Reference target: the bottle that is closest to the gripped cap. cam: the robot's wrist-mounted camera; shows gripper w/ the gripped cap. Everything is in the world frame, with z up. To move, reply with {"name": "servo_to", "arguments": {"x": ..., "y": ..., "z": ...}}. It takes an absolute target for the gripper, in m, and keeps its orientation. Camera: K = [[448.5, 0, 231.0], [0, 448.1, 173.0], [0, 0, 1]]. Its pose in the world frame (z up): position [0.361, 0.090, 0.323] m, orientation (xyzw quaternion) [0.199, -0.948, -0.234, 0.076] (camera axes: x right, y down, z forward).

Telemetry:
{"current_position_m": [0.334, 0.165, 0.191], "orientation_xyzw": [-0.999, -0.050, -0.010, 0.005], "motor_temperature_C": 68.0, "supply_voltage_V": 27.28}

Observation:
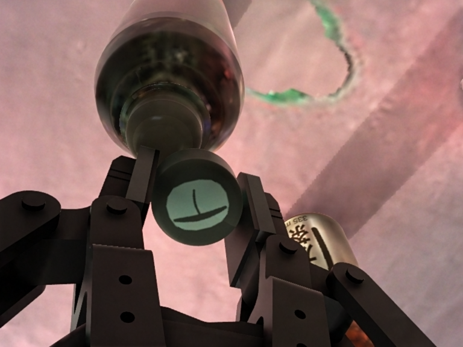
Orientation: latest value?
[-0.999, -0.050, -0.010, 0.005]
